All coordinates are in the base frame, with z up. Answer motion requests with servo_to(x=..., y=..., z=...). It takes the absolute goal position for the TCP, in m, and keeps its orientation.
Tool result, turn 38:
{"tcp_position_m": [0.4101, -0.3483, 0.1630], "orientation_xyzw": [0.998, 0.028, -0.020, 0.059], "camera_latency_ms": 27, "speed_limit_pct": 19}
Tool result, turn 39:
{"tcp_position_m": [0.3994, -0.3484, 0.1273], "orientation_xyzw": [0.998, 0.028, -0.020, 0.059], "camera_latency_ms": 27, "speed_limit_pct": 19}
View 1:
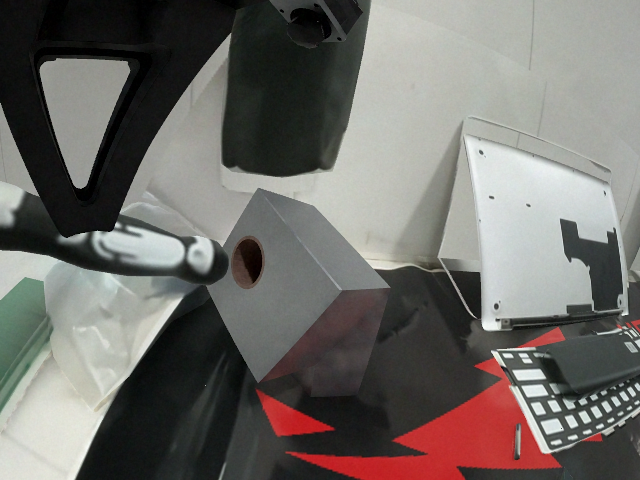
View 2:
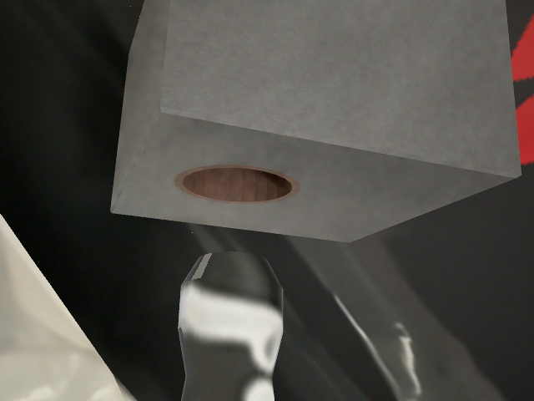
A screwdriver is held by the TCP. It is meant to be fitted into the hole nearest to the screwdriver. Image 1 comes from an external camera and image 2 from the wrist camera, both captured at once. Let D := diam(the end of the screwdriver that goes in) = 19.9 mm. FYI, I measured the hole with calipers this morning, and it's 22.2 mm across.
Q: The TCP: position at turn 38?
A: [0.4101, -0.3483, 0.1630]
